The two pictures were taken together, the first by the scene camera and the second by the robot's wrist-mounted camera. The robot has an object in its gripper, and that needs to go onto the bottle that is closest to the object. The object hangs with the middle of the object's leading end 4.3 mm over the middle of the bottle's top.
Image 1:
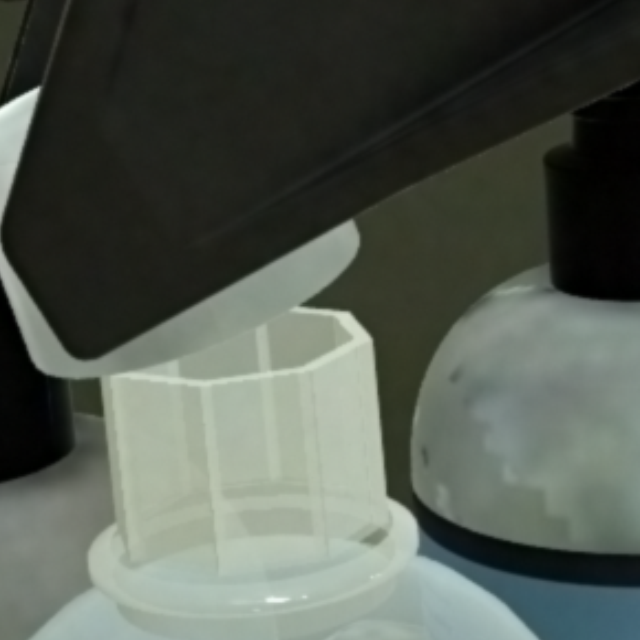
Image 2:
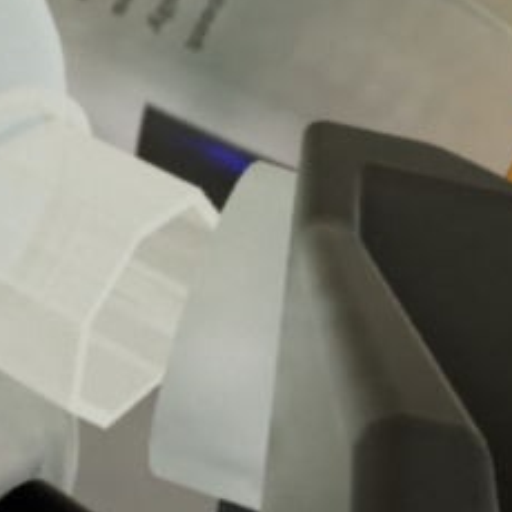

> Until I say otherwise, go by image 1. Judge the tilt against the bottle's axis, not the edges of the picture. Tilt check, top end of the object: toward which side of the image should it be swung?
Right
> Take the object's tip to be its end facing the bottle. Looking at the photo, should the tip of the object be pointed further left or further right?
It should be pointed further left.
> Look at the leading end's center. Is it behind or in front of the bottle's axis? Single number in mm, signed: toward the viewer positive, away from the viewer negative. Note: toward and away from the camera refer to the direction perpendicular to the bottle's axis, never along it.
0.6
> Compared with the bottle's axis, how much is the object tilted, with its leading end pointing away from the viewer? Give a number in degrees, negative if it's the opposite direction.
2
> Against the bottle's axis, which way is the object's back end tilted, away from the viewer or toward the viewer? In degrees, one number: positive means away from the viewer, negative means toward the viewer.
-2
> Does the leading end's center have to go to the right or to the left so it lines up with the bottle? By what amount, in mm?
right, 2.6 mm
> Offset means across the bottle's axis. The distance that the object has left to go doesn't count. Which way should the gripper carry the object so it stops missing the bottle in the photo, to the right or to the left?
It should carry it to the right.
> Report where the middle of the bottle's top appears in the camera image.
x=232, y=343
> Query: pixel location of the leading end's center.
x=196, y=298
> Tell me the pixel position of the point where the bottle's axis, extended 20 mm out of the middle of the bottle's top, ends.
x=209, y=108
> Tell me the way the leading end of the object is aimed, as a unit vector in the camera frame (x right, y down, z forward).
[0.35, 0.92, 0.20]
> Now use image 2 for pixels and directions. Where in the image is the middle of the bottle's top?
x=151, y=311
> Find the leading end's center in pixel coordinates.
x=208, y=316
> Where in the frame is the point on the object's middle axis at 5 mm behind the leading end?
x=262, y=335
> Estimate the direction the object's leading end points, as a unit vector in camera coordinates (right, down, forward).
[-0.93, -0.30, 0.19]
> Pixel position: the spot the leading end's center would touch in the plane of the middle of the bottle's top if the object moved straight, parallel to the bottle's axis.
x=169, y=295
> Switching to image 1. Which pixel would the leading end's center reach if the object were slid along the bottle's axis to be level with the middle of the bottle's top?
x=201, y=348
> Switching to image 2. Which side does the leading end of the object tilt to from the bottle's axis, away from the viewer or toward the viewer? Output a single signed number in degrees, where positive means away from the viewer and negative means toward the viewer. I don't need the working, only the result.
-12
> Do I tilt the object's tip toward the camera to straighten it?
No.
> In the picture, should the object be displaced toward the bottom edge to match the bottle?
Yes
